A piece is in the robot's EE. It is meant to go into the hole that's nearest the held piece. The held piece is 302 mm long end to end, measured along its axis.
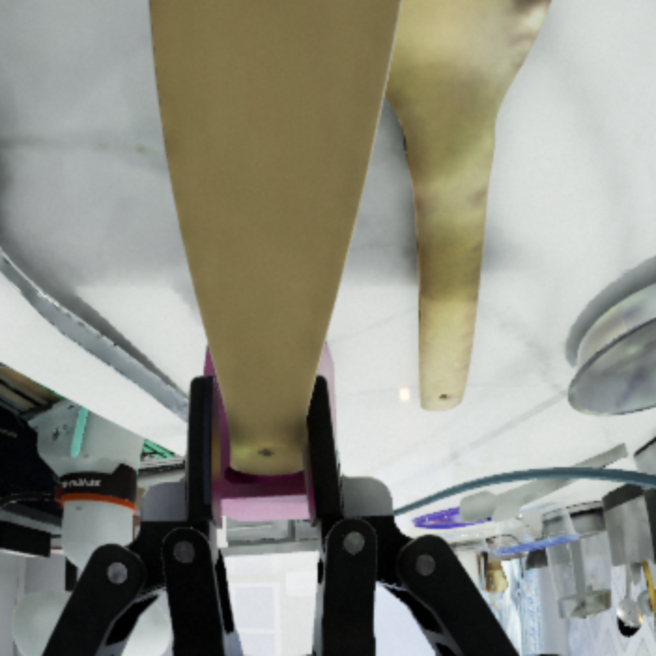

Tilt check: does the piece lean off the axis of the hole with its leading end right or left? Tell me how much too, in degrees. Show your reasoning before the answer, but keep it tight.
Leading end at (267, 467)
50 mm back along its center line: (266, 407)
If it were straight, that would be at (204, 409)
The difference has a component of 58.3 px right
At about 3.83 px/mm, that's 58.3 / 3.83 = 15.2 mm
Its back end leans asin(15.2 / 50) = 18° that way, so its leading end points left
So: Left, 18°
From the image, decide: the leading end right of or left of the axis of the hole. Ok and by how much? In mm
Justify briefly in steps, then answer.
Leading end at (267, 467), hole at (260, 471)
Gap along the axis ≈ 3.1 mm
Pushed straight in, it lands at (270, 469)
Its miss has a component of 10.4 px right
Scale that way ≈ 2.65 px/mm
Offset = 10.4 / 2.65 = 3.9 mm
So: Right, 3.9 mm
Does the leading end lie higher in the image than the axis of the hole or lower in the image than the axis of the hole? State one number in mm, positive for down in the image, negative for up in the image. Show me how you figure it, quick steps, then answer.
Leading end at (267, 467), hole at (260, 471)
Gap along the axis ≈ 3.1 mm
Pushed straight in, it lands at (270, 469)
Its miss has a component of 0.8 px up in the image
Scale that way ≈ 2.68 px/mm
Offset = 0.8 / 2.68 = 0.3 mm
So: -0.3
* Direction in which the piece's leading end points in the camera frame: [-0.08, 0.37, 0.92]
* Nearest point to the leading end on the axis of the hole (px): (257, 468)
